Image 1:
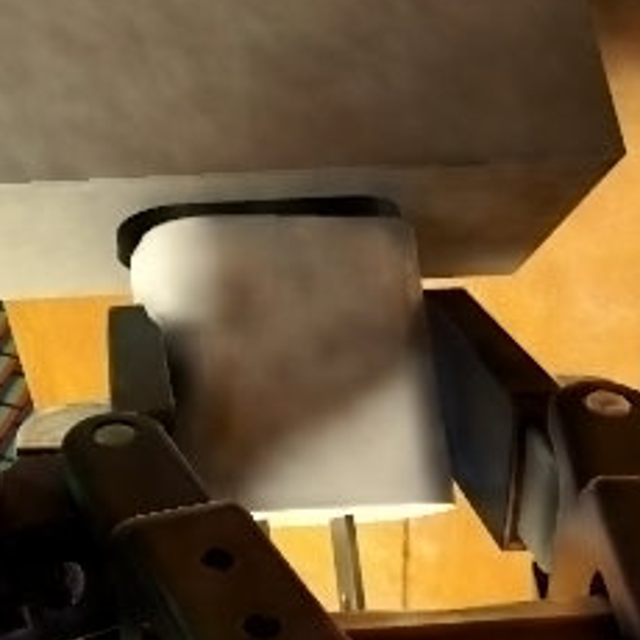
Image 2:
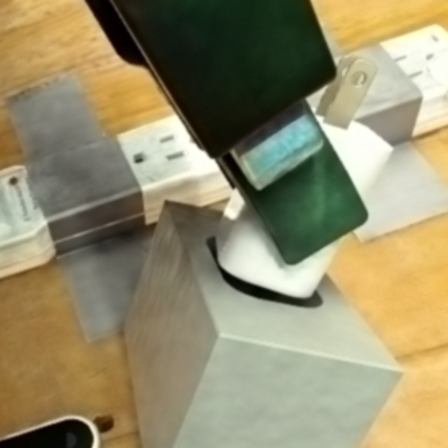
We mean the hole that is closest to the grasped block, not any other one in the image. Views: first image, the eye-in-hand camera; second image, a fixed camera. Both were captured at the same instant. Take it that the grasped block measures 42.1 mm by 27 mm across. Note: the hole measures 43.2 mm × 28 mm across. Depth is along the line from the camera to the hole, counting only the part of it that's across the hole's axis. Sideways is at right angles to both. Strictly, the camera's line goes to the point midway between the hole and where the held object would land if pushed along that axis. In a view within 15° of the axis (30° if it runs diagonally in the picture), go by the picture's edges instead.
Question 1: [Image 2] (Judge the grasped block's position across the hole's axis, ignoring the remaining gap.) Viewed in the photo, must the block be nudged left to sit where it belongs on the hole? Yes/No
No
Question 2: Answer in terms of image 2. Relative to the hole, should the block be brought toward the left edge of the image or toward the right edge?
It should be brought toward the right edge.
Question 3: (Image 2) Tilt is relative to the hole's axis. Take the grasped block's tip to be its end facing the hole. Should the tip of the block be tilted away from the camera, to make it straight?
Yes
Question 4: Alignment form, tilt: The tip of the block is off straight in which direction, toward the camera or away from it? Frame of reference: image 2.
The tip is off straight by 2° toward the camera.
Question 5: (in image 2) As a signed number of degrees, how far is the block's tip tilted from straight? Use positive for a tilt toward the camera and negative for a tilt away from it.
+2°
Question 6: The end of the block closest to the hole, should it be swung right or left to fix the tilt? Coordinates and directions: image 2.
It should be swung right.
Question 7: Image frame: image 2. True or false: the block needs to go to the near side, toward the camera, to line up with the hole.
True
